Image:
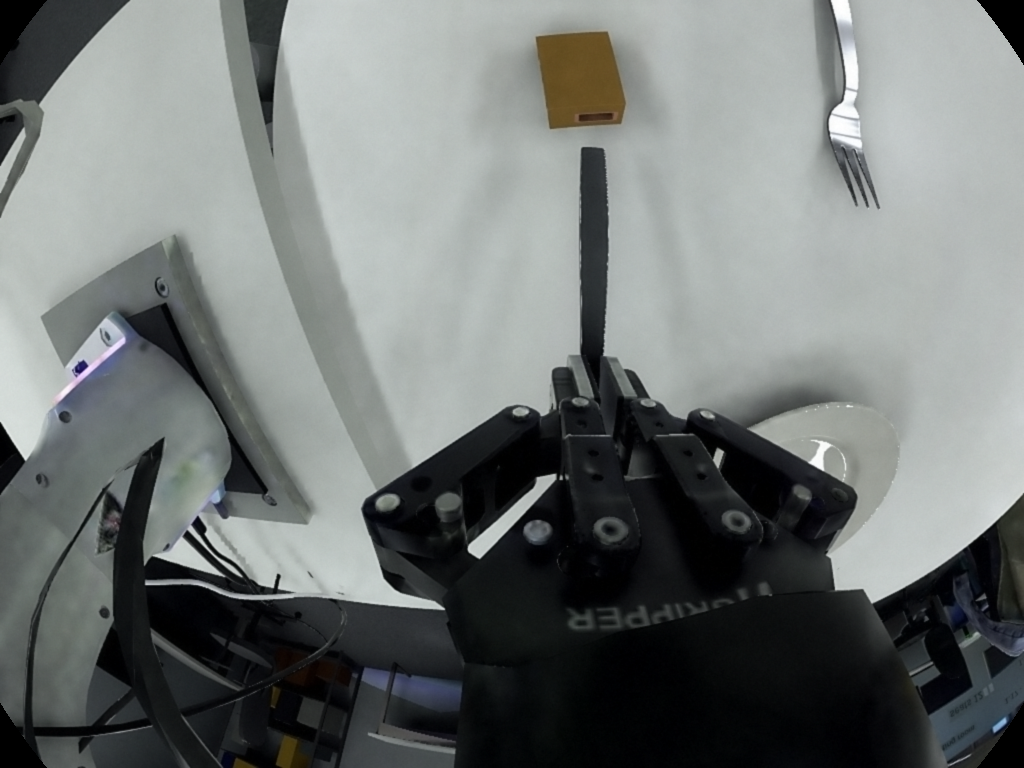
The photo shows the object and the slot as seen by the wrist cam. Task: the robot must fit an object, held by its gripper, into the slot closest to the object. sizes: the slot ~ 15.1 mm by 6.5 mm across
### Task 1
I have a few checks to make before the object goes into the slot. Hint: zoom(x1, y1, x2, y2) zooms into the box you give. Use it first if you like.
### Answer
zoom(480, 60, 650, 230)
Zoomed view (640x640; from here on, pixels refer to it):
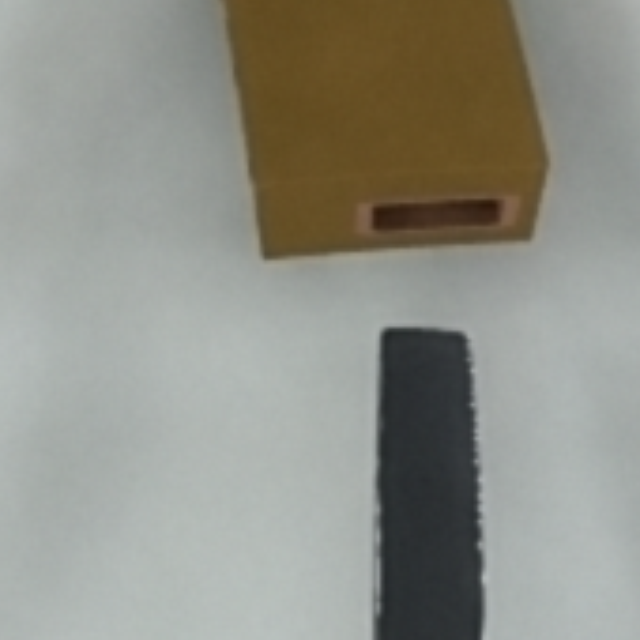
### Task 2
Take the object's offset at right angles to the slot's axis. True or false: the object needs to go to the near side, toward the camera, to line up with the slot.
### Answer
True
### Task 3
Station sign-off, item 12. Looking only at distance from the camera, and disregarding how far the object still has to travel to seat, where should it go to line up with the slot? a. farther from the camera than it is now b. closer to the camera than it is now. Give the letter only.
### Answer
b
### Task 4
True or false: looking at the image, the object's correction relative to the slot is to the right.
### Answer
True
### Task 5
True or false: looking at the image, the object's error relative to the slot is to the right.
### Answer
False
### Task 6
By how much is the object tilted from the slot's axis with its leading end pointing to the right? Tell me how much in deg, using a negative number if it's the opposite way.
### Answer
7
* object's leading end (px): [424, 334]
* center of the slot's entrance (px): [437, 215]
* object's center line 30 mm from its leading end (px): [429, 576]
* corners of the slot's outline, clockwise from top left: [371, 205], [505, 197], [500, 224], [371, 232]
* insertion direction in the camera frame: [-0.09, -0.99, -0.10]
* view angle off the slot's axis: 60°
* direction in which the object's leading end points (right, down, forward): [0.02, -0.99, -0.11]
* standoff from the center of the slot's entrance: 14.1 mm
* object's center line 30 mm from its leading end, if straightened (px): [461, 576]
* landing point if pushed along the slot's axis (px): [406, 231]
